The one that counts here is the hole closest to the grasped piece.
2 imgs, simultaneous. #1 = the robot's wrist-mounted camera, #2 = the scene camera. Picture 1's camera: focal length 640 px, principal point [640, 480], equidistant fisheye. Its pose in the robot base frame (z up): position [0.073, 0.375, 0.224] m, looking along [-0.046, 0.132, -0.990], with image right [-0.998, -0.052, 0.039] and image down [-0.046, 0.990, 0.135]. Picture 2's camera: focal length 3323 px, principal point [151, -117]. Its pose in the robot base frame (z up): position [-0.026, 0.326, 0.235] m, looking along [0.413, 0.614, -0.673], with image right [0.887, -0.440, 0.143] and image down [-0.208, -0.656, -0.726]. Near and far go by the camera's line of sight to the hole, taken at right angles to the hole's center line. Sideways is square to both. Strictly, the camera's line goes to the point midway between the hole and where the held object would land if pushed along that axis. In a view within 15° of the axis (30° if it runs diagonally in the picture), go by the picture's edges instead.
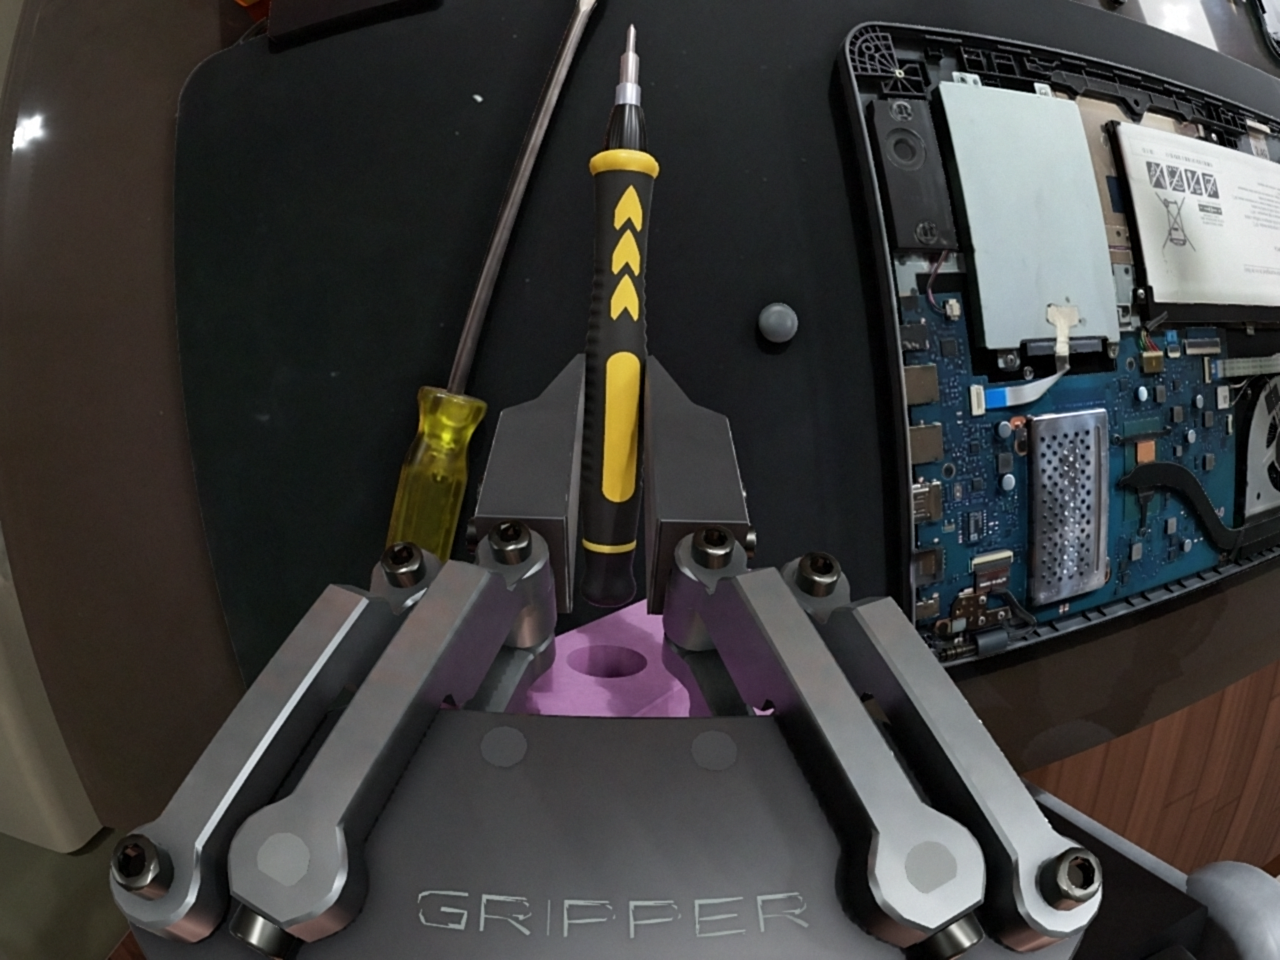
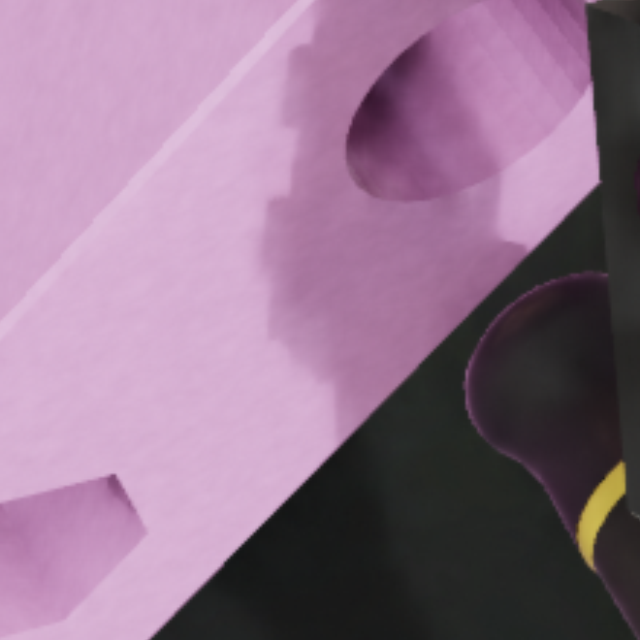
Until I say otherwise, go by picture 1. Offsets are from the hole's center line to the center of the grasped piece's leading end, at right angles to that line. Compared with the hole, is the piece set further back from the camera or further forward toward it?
Further back
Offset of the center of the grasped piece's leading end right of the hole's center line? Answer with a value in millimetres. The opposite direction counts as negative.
-0.4
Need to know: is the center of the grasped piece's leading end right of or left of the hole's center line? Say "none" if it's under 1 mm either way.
none
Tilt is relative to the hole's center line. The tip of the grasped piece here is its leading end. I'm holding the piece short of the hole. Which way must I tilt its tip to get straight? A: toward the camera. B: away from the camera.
A
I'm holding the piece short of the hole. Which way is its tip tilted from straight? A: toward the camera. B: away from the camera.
B
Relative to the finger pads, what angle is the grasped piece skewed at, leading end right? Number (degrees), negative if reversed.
0
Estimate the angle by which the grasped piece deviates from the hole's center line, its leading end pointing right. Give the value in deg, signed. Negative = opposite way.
+1
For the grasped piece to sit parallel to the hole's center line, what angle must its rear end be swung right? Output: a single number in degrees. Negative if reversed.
+1
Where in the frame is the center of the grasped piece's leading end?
[607, 599]
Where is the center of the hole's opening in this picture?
[606, 660]
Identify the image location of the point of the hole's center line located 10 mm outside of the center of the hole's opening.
[608, 618]
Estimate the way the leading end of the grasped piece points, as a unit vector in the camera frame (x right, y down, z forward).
[-0.04, 0.98, 0.21]
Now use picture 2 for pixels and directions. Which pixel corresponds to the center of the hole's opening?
[476, 97]
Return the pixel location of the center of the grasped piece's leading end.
[538, 332]
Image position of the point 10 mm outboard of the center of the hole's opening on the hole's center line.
[560, 215]
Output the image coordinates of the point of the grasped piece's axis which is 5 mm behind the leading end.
[582, 389]
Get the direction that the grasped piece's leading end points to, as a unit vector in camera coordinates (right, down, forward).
[-0.46, -0.59, 0.66]
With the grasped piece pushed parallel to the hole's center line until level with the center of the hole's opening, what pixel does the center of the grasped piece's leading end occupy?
[447, 202]
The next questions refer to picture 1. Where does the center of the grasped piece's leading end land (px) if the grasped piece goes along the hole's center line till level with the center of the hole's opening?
[605, 643]
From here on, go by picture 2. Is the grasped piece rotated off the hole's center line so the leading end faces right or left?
Left
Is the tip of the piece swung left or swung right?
It's swung left.
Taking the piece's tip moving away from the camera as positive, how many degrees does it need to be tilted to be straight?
-3°
